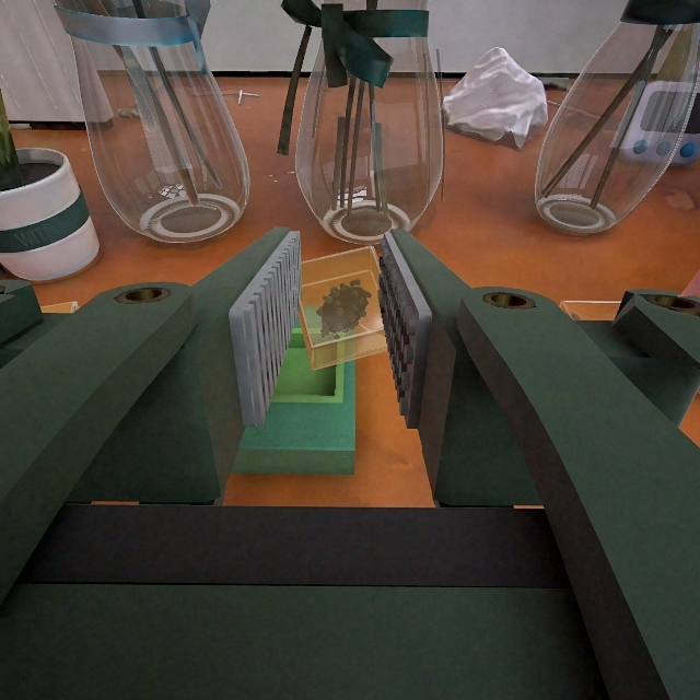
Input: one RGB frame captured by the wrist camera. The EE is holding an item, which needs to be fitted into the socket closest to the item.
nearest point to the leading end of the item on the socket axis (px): [291, 308]
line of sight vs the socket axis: 41°
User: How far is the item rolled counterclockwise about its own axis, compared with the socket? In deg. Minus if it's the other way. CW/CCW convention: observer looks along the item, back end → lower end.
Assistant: +17
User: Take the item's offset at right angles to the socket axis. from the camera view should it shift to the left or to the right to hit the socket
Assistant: to the left
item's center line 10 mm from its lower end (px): [343, 302]
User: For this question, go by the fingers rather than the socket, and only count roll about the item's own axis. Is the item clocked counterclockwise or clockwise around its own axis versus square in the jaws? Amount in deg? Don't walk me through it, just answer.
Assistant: counterclockwise, 16°
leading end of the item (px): [343, 317]
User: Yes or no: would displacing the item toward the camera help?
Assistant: No
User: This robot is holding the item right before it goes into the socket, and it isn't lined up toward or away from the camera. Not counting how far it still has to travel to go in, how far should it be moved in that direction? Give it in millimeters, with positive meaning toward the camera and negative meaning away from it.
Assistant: -6.4 mm
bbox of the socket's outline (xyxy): [253, 332, 337, 395]
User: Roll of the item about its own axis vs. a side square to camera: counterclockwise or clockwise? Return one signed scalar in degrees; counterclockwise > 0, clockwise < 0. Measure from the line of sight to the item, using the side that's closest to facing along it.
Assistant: +15
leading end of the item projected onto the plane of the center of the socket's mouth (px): [343, 370]
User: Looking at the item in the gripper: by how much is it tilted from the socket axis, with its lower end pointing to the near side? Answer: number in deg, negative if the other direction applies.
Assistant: -20
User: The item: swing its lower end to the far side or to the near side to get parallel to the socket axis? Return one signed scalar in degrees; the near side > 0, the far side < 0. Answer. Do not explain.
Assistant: +20
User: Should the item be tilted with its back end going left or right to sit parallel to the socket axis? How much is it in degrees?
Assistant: right, 2°
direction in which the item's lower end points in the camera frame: [-0.01, 0.38, 0.92]
